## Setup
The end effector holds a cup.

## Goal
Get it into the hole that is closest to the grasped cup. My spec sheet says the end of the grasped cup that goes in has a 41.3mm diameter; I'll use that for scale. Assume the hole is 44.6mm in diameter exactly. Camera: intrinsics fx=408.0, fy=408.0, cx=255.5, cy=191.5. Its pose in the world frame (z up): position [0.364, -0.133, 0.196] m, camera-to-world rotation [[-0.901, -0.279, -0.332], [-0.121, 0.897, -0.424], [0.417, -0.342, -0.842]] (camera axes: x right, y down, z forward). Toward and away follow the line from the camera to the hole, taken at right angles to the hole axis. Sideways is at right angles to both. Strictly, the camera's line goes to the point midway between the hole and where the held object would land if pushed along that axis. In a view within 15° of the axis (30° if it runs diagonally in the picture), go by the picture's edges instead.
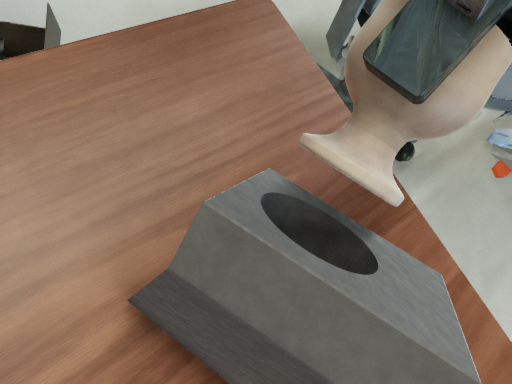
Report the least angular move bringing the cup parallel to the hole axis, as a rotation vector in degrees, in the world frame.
[-8, 6, 4]
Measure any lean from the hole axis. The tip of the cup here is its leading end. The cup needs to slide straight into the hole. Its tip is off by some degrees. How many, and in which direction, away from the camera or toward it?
10.1 degrees, toward the camera.
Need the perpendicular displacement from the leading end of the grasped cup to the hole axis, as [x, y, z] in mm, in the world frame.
[5.2, 9.1, 8.8]
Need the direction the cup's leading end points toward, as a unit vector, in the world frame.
[0.20, 0.75, -0.63]
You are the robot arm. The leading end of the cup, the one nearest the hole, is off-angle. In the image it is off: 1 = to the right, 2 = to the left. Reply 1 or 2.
2
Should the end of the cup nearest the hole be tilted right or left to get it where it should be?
right
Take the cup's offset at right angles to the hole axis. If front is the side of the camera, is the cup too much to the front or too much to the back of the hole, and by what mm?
Too much to the back, 13.5 mm.
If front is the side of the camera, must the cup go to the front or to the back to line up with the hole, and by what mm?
To the front, 13.5 mm.
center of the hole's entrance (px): x=319, y=229
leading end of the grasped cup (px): x=345, y=175
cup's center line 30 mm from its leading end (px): x=395, y=101
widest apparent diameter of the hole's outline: 136 px
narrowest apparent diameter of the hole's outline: 42 px
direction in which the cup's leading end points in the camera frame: [-0.54, 0.83, 0.14]
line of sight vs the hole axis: 72.0°
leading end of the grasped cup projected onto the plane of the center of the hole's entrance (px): x=319, y=216
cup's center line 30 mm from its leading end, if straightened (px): x=394, y=98
